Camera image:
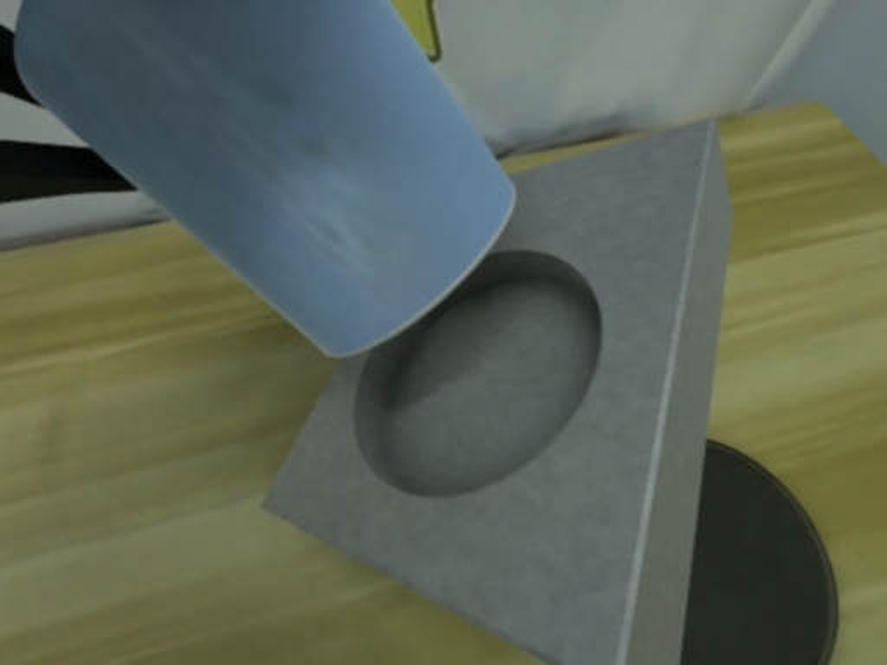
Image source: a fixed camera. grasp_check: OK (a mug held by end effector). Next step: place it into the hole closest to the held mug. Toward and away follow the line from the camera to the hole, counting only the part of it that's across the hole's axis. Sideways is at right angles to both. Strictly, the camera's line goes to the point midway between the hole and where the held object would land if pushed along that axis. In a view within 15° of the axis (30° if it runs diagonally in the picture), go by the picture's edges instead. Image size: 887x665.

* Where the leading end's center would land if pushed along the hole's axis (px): (437, 292)
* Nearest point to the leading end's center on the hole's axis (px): (431, 326)
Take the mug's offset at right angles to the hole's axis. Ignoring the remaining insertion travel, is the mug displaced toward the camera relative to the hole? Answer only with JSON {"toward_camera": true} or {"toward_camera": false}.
{"toward_camera": false}
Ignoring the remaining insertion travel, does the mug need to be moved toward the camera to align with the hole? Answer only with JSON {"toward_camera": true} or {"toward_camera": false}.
{"toward_camera": true}
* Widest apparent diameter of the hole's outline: 287 px
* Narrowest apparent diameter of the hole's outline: 199 px
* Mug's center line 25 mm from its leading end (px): (359, 204)
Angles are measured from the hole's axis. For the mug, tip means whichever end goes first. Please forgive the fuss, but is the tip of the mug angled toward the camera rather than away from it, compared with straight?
Yes
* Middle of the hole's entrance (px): (460, 355)
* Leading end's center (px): (412, 264)
